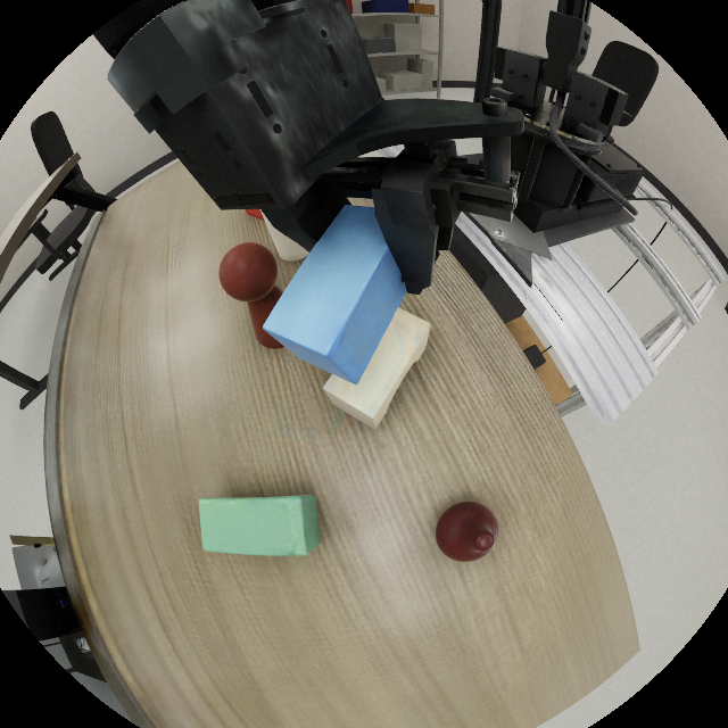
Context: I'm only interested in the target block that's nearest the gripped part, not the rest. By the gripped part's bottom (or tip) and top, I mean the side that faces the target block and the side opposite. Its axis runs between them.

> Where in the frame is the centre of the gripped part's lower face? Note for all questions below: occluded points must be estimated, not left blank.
(362, 308)

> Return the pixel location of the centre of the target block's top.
(379, 353)

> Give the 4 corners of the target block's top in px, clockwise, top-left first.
(384, 299), (432, 322), (373, 419), (321, 387)

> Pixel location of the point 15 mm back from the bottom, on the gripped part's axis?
(349, 287)

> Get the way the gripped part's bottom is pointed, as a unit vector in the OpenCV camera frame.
[0.31, 0.35, 0.88]

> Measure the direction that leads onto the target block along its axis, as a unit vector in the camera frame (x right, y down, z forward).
[0.07, 0.39, 0.92]

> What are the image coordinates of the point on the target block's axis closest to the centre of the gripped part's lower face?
(377, 315)

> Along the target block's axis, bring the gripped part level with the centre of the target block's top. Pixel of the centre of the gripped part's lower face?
(367, 347)

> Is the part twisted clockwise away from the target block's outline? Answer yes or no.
No

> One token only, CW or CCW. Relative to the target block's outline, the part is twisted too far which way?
CCW

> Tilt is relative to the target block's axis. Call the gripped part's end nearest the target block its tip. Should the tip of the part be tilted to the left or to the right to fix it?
The tip should be tilted to the left.

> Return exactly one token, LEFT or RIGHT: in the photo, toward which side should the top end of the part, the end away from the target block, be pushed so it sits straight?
RIGHT

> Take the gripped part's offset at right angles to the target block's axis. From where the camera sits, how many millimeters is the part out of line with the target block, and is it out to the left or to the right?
6 mm, to the left

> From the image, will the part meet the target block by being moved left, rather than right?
No

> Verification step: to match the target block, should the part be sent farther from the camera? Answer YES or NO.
NO

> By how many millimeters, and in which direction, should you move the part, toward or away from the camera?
4 mm toward the camera

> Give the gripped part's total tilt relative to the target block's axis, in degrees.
13.7
